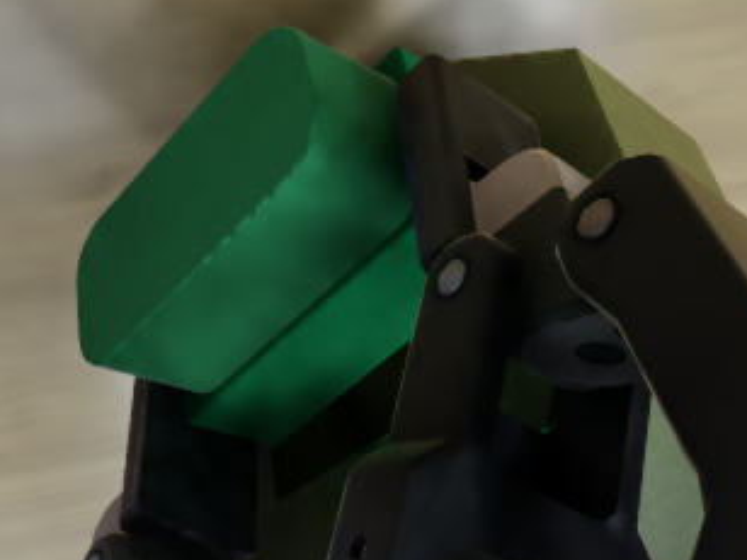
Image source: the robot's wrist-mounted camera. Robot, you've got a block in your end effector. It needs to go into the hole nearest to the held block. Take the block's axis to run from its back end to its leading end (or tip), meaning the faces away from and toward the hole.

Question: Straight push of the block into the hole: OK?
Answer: Not yet. Tilt the block's back end 4 degrees toward the top of the picture, pivoting on its leading end. Twist it 2 degrees clockwise, as seen from its back end. Shift the block 7.4 mm toward the bottom of the picture and 4.2 mm to the near side. Then guide it straight in.
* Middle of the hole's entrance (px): (393, 332)
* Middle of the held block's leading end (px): (374, 274)
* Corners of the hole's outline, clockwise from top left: (260, 345), (517, 150), (574, 314), (276, 503)
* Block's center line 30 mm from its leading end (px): (230, 219)
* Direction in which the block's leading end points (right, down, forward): [0.76, 0.31, 0.56]
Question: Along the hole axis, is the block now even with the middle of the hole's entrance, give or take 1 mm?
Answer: No
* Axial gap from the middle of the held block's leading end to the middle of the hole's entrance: 5.5 mm
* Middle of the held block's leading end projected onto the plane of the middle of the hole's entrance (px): (397, 285)
